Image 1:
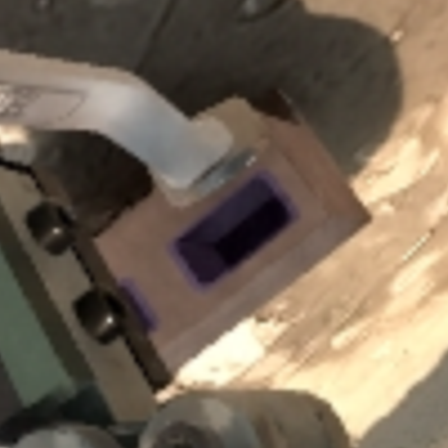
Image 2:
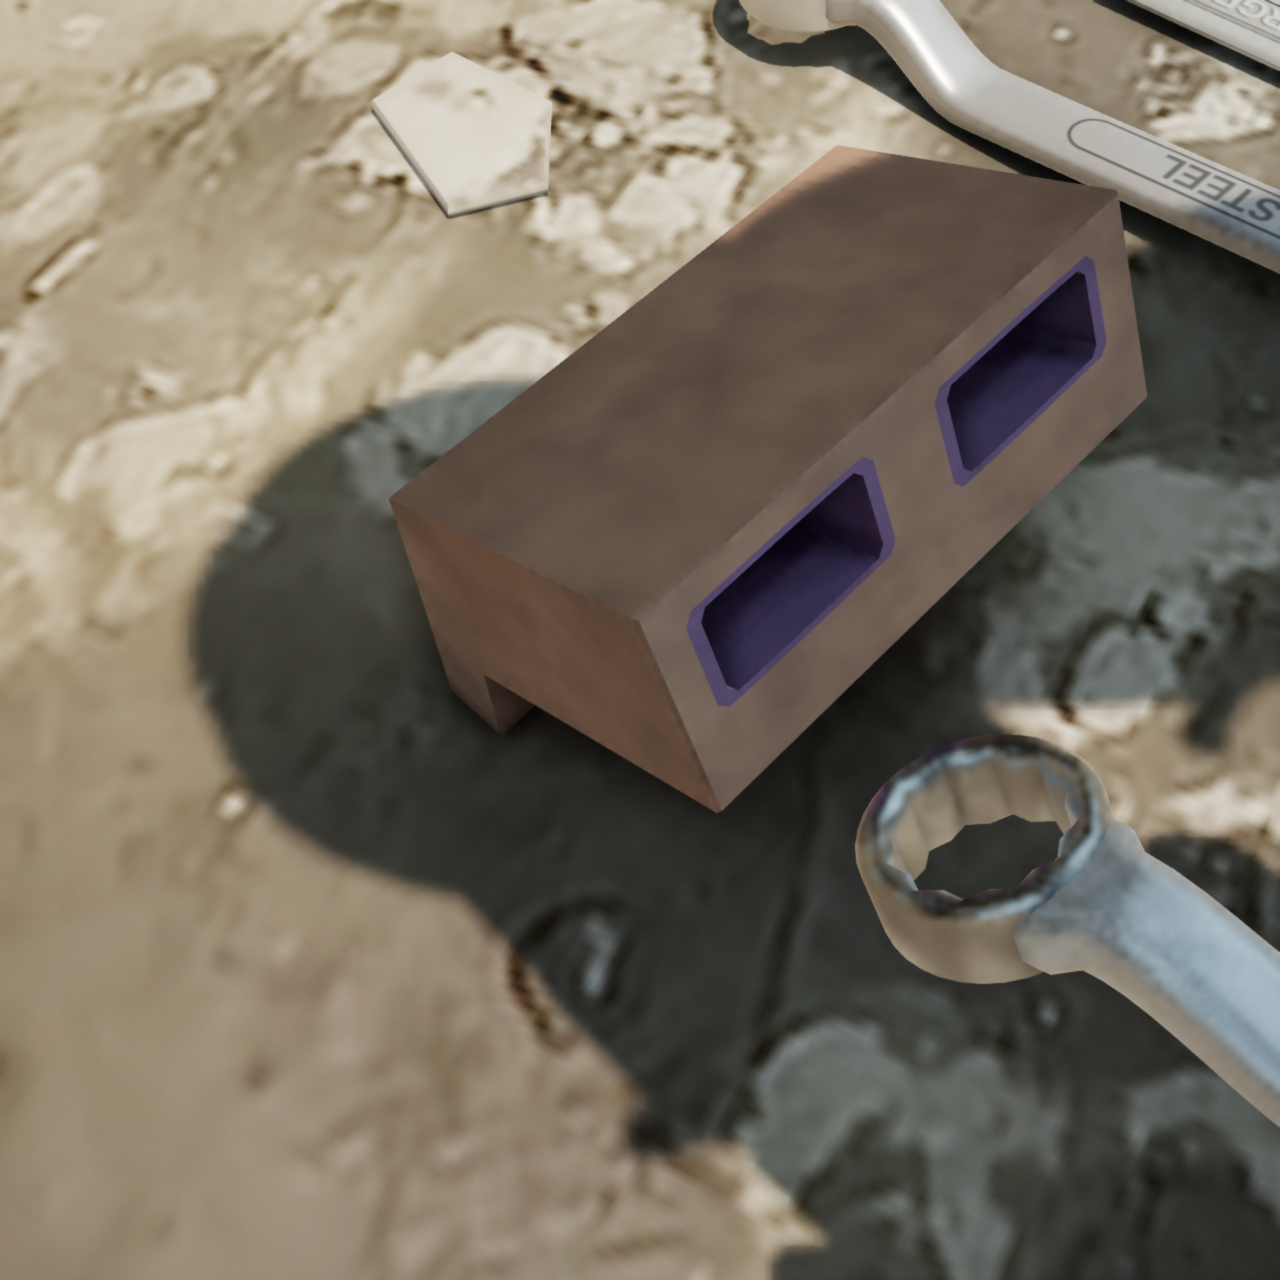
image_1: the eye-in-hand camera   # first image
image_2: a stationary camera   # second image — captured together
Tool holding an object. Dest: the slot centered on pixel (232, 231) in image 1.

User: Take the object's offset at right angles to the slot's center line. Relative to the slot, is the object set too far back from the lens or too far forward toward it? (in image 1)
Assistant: Too far forward toward the lens, 4.5 mm.
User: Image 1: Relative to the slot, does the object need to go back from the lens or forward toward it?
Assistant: Back from the lens, 4.5 mm.
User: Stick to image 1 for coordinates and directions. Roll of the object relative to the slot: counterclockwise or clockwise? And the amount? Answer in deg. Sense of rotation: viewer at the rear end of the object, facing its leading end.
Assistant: 0°
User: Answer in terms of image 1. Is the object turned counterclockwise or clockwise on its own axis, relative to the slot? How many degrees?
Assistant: 0°
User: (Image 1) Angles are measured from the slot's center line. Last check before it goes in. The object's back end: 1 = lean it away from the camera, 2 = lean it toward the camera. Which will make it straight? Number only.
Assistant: 1
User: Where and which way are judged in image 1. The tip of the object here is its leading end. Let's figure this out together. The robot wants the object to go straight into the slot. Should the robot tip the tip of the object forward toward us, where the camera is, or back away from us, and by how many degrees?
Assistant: Forward toward us, 3 degrees.
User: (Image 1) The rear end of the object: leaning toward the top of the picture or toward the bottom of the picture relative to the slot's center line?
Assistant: Down
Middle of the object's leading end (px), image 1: x=225, y=152
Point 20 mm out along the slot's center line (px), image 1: x=205, y=230
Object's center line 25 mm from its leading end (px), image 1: x=192, y=152
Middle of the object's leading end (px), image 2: x=895, y=811
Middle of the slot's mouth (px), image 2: x=796, y=581
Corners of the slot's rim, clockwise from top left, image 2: x=697, y=613, x=860, y=466, x=885, y=552, x=731, y=697
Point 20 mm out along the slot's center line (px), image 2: x=925, y=636
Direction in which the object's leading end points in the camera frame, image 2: [-0.63, -0.26, 0.73]
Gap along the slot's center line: 26.6 mm
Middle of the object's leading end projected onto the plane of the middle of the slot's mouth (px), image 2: x=726, y=721
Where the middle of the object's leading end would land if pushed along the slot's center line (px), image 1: x=260, y=160
